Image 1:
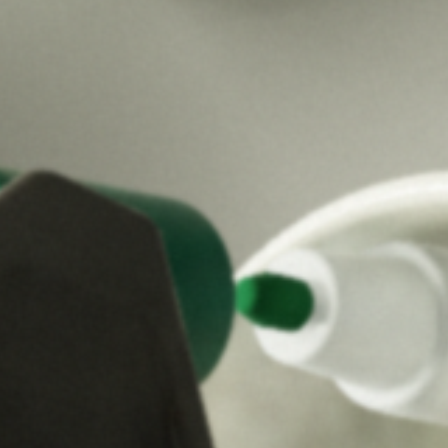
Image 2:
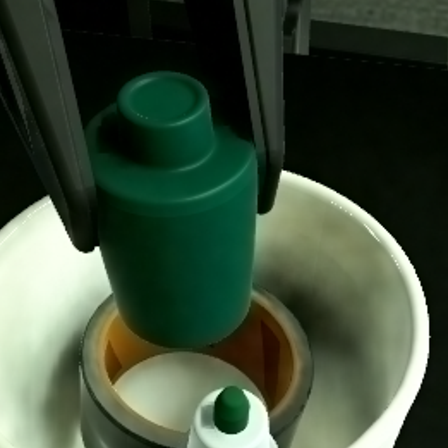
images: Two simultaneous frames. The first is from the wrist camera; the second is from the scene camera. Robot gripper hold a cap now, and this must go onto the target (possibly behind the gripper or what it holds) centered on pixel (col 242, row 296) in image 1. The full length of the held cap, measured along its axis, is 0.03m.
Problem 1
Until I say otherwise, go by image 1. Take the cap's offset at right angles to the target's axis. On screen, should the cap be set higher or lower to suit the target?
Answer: higher
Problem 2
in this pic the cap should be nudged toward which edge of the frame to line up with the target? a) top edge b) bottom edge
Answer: a
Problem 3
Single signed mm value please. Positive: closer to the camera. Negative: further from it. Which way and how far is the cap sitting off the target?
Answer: 6
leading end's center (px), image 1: x=160, y=300
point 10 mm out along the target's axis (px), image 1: x=169, y=291
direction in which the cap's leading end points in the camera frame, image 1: [0.66, 0.04, 0.75]
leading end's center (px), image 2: x=184, y=299
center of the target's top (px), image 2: x=232, y=394
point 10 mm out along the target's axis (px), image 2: x=232, y=349
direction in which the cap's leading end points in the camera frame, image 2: [-0.03, 0.64, 0.77]
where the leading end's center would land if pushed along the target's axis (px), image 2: x=189, y=383
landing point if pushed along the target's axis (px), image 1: x=295, y=308
